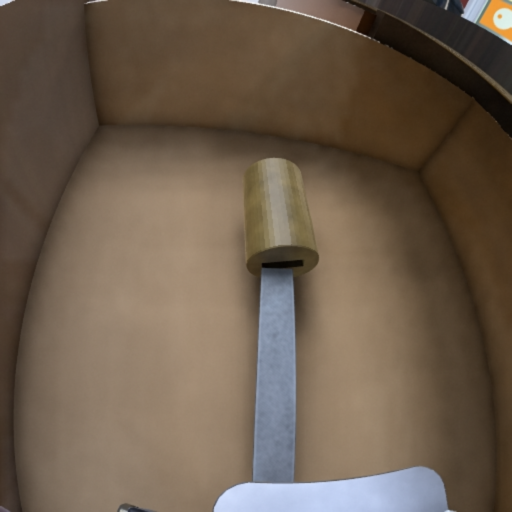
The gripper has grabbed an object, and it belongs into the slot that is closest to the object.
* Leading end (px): (276, 269)
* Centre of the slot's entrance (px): (283, 264)
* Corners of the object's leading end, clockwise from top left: (261, 267), (293, 268), (292, 271), (261, 269)
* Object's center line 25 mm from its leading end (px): (276, 319)
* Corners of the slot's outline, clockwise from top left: (261, 263), (304, 259), (303, 266), (262, 269)
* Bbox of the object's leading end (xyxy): [261, 267, 293, 271]
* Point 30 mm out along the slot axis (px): (289, 324)
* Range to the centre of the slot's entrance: 13.1 cm
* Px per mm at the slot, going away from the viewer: 0.9
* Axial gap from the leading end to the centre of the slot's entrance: 2.2 mm
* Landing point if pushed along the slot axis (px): (276, 265)
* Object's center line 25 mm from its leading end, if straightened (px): (281, 318)

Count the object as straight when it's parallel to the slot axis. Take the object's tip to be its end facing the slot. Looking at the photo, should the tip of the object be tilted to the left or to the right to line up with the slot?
To the left.

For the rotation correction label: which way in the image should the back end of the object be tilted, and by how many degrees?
Right, 5°

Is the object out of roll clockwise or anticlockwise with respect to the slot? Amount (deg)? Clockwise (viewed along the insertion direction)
5° clockwise

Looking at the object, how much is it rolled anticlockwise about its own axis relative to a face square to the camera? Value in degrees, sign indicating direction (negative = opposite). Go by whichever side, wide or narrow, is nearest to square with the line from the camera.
-5

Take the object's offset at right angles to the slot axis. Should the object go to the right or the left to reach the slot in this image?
The right

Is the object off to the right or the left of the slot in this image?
The left
